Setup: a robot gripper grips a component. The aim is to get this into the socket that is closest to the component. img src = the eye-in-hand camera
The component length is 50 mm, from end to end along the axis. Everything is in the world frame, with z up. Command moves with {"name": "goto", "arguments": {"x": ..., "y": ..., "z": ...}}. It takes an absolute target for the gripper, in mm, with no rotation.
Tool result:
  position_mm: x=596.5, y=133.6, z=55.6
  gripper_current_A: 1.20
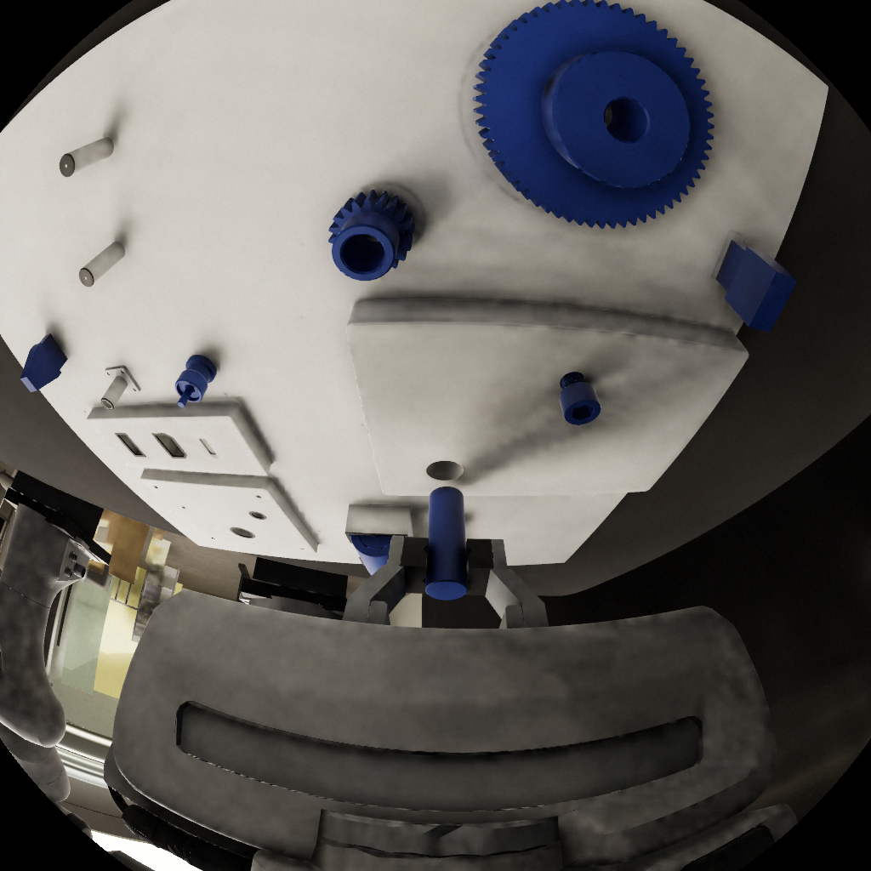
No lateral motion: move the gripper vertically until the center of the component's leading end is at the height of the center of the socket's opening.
{"name": "goto", "arguments": {"x": 596.5, "y": 133.6, "z": 47.2}}
